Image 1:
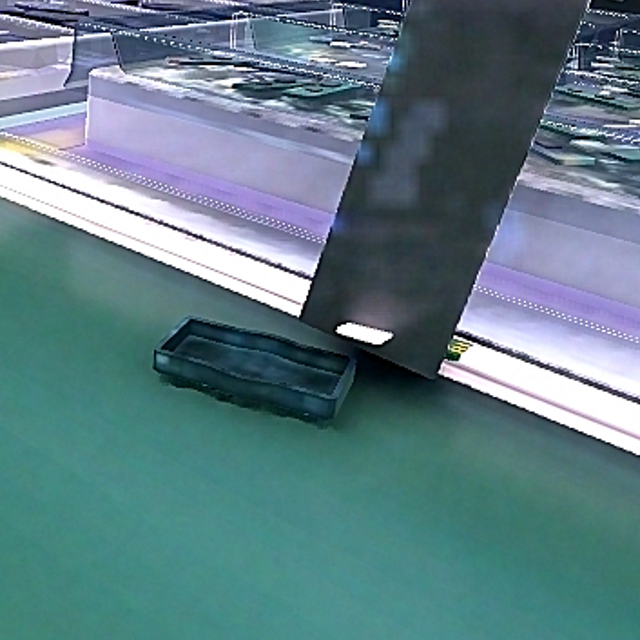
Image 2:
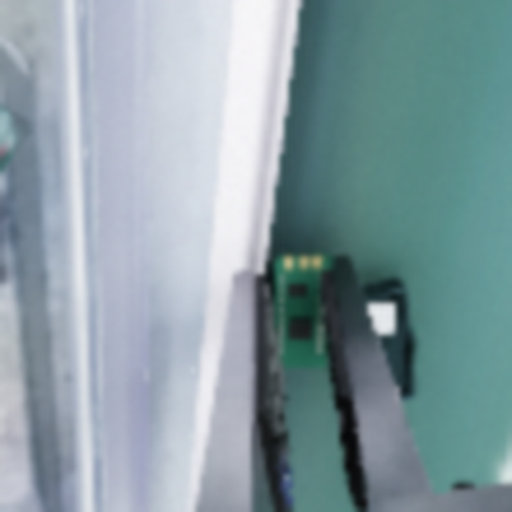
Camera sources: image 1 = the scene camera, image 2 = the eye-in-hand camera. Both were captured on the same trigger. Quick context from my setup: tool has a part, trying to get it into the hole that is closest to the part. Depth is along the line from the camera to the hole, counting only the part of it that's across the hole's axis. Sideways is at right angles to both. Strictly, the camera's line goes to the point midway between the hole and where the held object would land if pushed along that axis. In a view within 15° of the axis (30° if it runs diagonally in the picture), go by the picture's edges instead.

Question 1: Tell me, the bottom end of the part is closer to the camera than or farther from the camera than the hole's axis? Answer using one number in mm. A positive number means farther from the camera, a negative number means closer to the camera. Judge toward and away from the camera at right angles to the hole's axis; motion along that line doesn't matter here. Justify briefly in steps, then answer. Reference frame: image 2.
Image 2: leading end at (301, 311), hole at (379, 354)
Image 1: leading end at (388, 334), hole at (255, 354)
Let g be the gap along the axis, d the offset away from image 2's camera, and s the offset to the right in image 2
s ≈ -9.9 mm
In image 2 it looks -14.9 mm out along the axis: 0.72 g + 0.69 d + 0.02 s = -14.9
In image 1 it looks 23.8 mm across the axis (right is positive): -1.0 d - 0.04 s = 23.8
Solving: g = 2.0 mm, d = -23.4 mm
Answer: -23.4
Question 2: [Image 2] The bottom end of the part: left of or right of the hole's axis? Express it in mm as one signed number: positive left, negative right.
9.9
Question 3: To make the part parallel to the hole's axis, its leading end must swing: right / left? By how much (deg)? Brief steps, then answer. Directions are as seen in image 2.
Leading end at (301, 311)
10 mm back along its center line: (305, 345)
If it were straight, that would be at (317, 343)
The difference has a component of 11.8 px left
At about 5.27 px/mm, that's 11.8 / 5.27 = 2.2 mm
Its back end leans asin(2.2 / 10) = 13° that way, so its leading end points right
Answer: 13° left
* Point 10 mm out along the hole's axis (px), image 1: (261, 303)
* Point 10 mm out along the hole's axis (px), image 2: (397, 385)
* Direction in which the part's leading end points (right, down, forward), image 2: [-0.05, -0.58, 0.81]
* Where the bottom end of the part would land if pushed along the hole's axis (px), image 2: (298, 305)
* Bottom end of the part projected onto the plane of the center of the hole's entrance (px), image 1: (387, 343)
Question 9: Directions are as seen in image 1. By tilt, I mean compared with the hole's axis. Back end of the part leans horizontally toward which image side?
Right
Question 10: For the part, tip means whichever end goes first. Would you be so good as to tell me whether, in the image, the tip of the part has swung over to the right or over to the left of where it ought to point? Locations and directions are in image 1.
It has swung 3° over to the left.
